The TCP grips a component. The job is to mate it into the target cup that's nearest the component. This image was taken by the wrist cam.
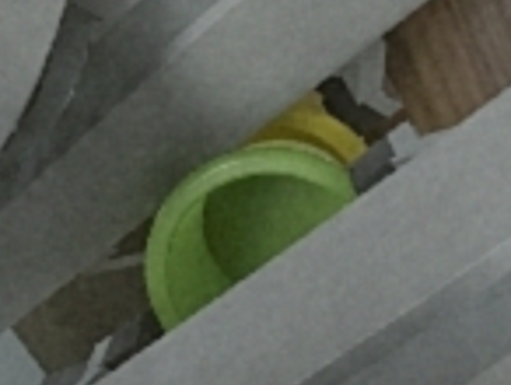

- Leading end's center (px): (281, 221)
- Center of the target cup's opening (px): (275, 210)
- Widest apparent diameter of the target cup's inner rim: 179 px
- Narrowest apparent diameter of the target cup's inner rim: 158 px
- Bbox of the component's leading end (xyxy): [199, 140, 365, 299]
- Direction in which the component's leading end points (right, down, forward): [0.08, -0.25, 0.97]
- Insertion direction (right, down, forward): [0.14, -0.42, 0.90]
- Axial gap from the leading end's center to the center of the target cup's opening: 9.5 mm
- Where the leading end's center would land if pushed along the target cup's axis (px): (285, 204)
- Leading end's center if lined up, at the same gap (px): (271, 228)
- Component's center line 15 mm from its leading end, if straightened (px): (274, 252)
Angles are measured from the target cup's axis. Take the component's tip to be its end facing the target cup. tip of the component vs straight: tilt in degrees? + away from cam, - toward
+11.1°
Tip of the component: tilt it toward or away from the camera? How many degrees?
Toward, 11.1°
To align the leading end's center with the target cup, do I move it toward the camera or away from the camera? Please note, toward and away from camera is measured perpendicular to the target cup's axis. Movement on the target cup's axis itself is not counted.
Away
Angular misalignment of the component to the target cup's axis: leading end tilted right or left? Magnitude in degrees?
0.9° left
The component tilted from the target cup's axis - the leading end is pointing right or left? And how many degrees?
0.9° left
